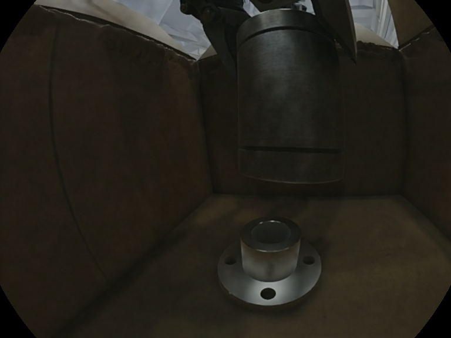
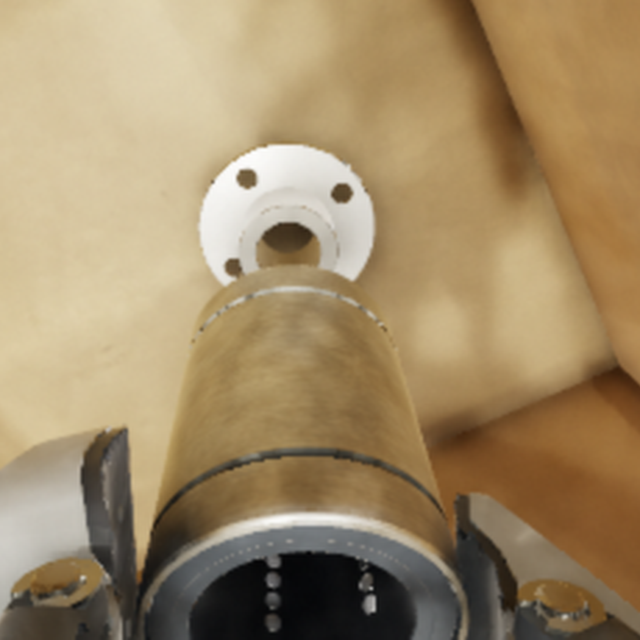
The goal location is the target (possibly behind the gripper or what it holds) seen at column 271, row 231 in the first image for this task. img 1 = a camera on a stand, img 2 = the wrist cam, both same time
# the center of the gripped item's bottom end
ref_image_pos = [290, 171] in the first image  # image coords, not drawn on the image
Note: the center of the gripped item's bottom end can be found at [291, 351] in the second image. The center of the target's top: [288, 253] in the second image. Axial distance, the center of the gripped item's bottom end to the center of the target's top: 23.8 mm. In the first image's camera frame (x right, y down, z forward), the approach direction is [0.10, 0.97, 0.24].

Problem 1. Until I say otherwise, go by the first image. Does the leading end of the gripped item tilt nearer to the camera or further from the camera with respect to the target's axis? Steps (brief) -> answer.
If it were straight, the gripped item would be seen about 74° from end-on
It's seen about 81° from end-on
Its rear end leans 81 - 74 = 7° further from the camera, so its leading end points nearer to the camera
Answer: nearer
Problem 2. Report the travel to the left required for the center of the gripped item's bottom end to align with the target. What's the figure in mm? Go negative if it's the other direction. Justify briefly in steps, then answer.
Leading end at [290, 171], target at [271, 231]
Gap along the axis ≈ 23.8 mm
Pushed straight on, it lands at [289, 214]
Its miss has a component of 18.0 px to the right
Scale that way ≈ 1.99 px/mm
Offset = 18.0 / 1.99 = 9.0 mm
Answer: 9.0
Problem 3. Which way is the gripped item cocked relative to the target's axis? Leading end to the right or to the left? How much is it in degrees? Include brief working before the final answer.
Leading end at [290, 171]
50 mm back along its center line: [289, 71]
If it were straight, that would be at [282, 67]
The difference has a component of 6.8 px to the right
At about 2.04 px/mm, that's 6.8 / 2.04 = 3.3 mm
Its rear end leans asin(3.3 / 50) = 4° that way, so its leading end points to the left
Answer: left, 4 deg
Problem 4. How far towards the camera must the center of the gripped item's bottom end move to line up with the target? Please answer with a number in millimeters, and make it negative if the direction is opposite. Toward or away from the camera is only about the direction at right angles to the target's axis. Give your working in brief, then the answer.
The first image: leading end at [290, 171], target at [271, 231]
The second image: leading end at [291, 351], target at [288, 253]
Let g be the gap along the axis, d the offset away from the first image's camera, and s the offset to the right in the first image
s ≈ 9.0 mm
In the first image it looks 28.0 mm out along the axis: 0.82 g + 0.58 d - 0.04 s = 28.0
In the second image it looks 25.0 mm out along the axis: 0.35 g + 0.83 d + 0.44 s = 25.0
Solving: g = 23.7 mm, d = 15.3 mm
Answer: 15.3
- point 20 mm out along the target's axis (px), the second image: [290, 281]
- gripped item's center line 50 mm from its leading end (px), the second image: [298, 520]
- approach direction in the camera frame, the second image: [-0.03, -0.32, 0.95]
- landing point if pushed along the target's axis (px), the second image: [289, 311]
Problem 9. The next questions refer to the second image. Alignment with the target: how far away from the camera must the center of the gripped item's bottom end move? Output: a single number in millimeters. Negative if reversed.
-17.8
